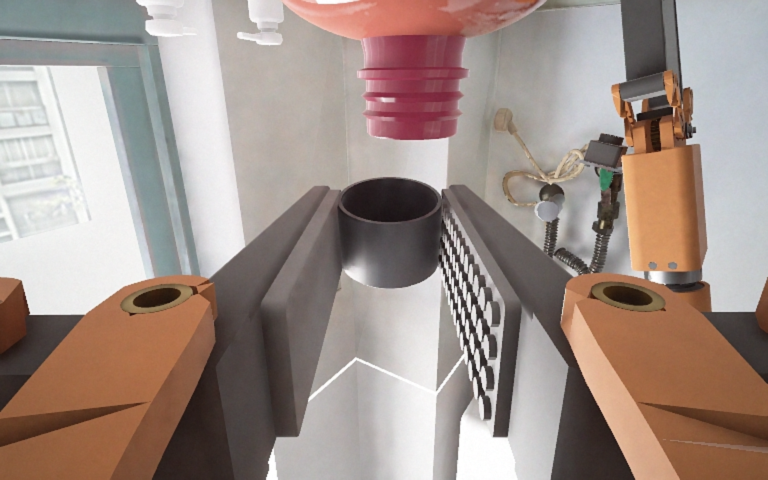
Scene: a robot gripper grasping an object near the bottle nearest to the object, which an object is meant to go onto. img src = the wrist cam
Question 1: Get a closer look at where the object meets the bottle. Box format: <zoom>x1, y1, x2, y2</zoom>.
<zoom>250, 60, 520, 330</zoom>
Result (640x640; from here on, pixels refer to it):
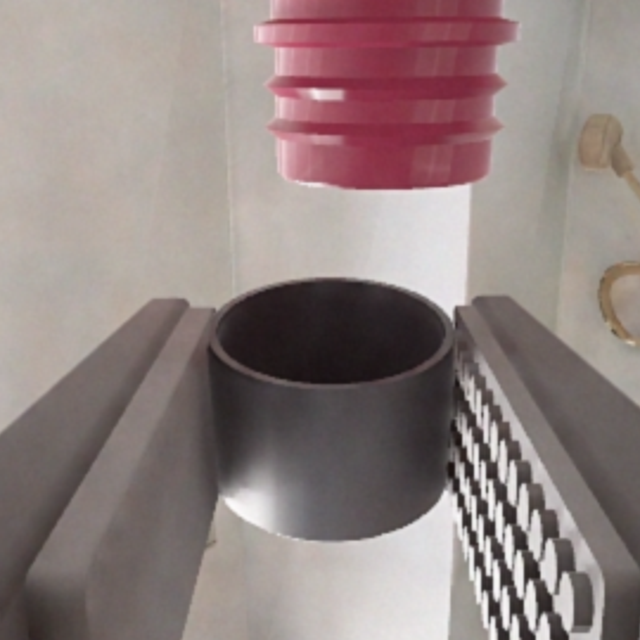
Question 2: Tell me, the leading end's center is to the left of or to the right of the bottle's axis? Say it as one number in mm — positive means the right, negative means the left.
-5.3
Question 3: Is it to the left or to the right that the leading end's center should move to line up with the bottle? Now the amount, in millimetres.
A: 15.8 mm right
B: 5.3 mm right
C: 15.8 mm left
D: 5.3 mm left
B
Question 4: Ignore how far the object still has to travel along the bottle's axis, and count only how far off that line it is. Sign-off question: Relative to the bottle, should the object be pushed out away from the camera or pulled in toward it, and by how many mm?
Out away from the camera, 6.9 mm
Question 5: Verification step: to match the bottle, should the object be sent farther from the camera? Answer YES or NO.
YES
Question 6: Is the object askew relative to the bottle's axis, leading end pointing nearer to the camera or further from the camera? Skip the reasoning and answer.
nearer
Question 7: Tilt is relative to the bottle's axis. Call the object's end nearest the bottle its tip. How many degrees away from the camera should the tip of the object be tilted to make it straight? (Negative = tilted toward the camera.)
11°
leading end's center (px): (331, 327)
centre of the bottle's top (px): (383, 175)
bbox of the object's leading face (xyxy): [204, 275, 458, 391]
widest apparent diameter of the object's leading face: 255 px
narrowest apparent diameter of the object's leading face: 116 px
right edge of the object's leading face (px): (459, 328)
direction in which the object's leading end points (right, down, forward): [0.00, -0.85, -0.53]
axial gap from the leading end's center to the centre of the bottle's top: 14.4 mm
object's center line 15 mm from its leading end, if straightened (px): (331, 461)
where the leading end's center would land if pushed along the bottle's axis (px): (330, 184)
